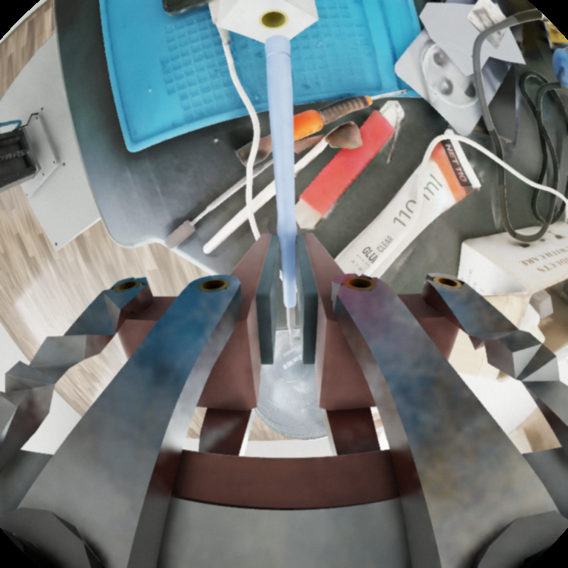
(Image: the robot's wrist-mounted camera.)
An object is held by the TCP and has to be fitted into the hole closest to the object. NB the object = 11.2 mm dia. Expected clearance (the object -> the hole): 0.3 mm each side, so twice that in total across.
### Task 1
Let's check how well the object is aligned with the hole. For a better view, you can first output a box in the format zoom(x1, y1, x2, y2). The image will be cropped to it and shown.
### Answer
zoom(200, 0, 350, 150)
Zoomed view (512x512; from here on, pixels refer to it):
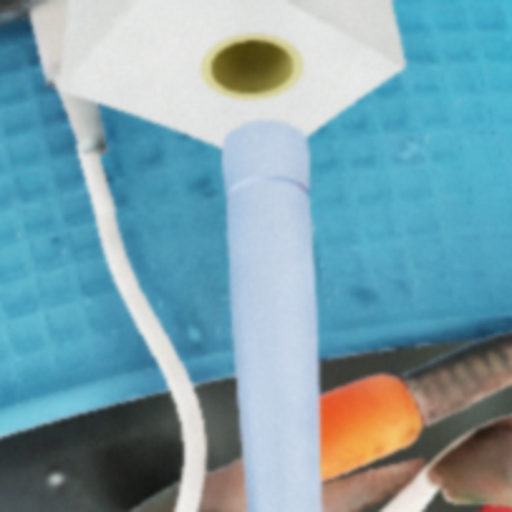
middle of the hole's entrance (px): [252, 67]
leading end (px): [264, 135]
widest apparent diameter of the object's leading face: 84 px
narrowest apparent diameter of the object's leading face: 41 px
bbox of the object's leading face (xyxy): [222, 114, 306, 155]
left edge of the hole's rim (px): [210, 70]
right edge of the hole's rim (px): [293, 65]
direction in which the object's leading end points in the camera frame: [-0.05, -0.94, -0.33]
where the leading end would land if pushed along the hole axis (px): [258, 52]
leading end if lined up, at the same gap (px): [257, 151]
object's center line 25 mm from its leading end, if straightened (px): [273, 268]
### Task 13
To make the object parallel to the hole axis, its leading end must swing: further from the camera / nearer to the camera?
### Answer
further
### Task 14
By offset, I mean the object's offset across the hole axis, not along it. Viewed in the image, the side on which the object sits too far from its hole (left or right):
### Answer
Right
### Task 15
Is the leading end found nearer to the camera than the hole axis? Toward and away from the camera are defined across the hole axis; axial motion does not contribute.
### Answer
yes
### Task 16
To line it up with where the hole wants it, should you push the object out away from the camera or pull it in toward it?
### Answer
Push out
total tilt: 11.0°
